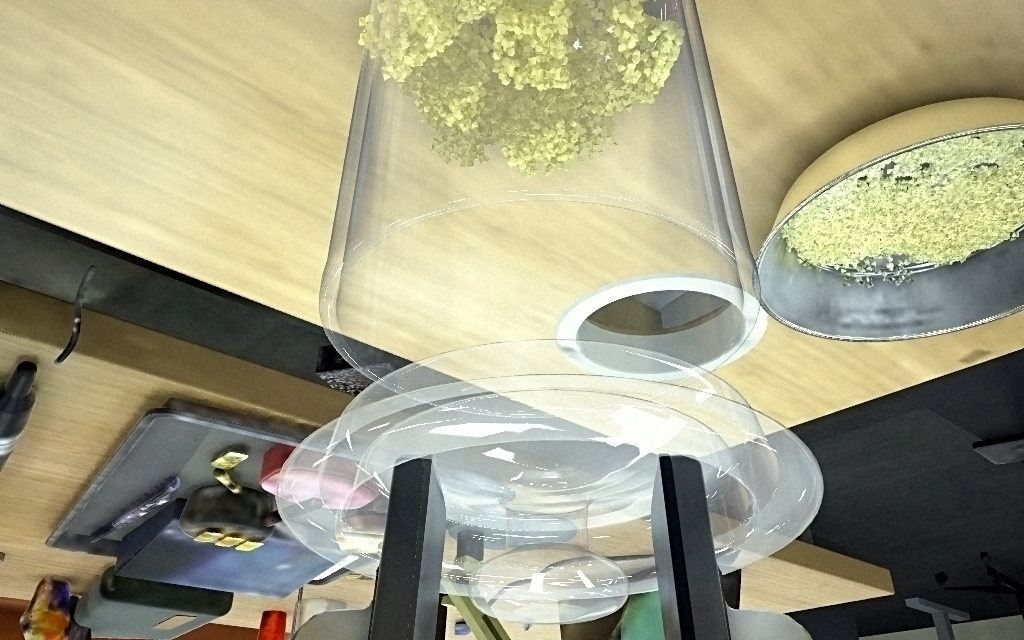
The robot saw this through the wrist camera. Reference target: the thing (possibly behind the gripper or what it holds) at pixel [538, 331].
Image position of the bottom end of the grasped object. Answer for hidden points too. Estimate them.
(545, 445)
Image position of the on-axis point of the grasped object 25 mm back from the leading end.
(548, 584)
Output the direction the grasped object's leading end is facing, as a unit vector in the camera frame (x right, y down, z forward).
[0.00, -0.83, 0.56]
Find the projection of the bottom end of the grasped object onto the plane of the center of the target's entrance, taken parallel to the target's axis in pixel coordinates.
(542, 328)
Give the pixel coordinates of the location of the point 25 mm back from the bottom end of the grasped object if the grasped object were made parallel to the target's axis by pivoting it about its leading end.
(548, 586)
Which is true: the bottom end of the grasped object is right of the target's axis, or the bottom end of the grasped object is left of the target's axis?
Right
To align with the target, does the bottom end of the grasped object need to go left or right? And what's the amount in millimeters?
Left, 0.7 mm
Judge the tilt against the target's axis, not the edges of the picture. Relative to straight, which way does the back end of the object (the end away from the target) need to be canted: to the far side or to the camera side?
Far side
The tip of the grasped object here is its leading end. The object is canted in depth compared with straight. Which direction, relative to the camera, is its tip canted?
Away from the camera
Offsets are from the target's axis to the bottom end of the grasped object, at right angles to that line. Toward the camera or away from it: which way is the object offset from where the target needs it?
Toward
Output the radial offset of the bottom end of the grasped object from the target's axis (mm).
1.3 mm
